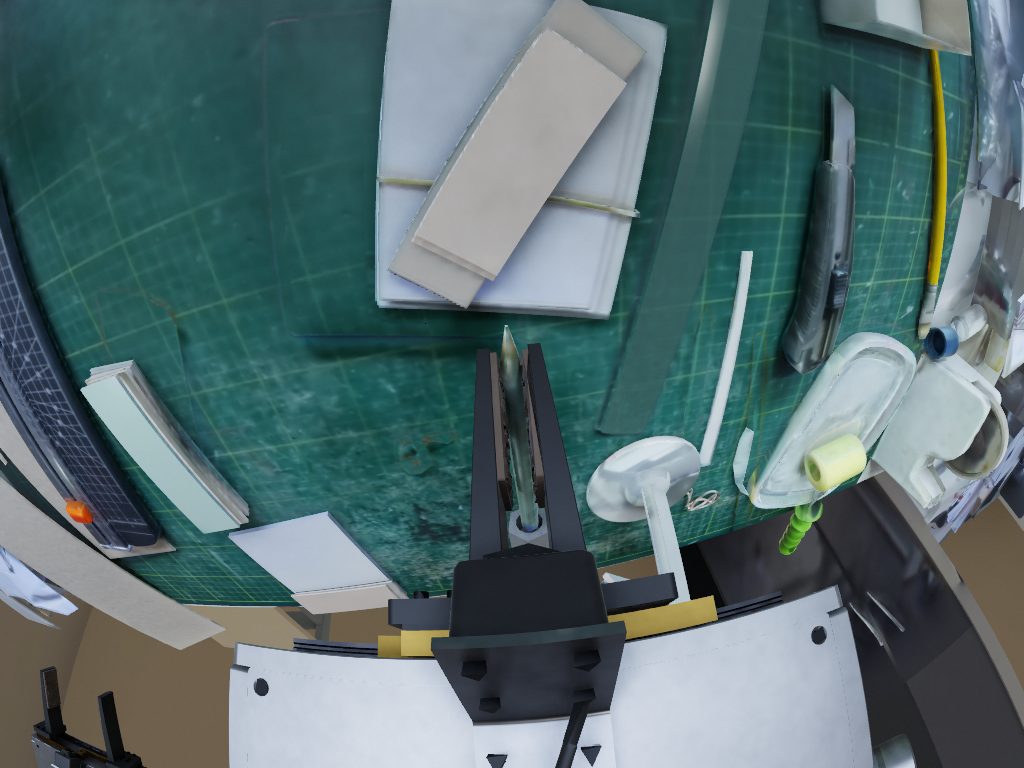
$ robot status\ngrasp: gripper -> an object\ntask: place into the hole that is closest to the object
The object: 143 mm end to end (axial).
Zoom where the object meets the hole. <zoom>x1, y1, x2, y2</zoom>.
<zoom>490, 460, 590, 560</zoom>
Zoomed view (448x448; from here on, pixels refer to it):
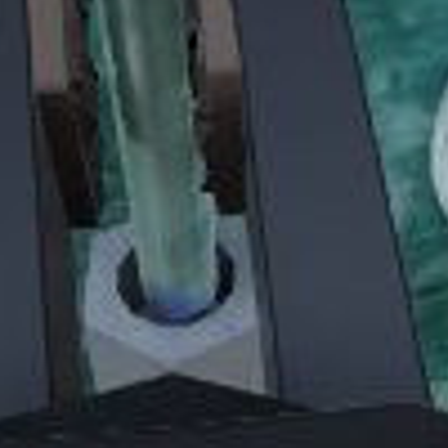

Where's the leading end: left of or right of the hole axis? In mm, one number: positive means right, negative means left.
0.4

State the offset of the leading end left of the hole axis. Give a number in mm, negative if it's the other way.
-0.4

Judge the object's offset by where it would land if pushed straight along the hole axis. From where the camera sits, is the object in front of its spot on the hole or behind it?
in front

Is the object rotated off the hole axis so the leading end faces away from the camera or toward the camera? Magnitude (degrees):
away, 11°

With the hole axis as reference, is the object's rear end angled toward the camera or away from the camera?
toward

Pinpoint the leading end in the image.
(180, 287)

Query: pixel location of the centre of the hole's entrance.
(176, 277)

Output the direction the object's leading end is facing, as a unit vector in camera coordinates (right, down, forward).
[0.08, 0.67, 0.74]

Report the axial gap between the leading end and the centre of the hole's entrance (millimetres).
1.2 mm

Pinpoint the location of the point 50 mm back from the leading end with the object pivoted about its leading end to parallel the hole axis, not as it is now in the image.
(144, 22)

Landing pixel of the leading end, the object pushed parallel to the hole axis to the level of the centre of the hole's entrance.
(181, 292)
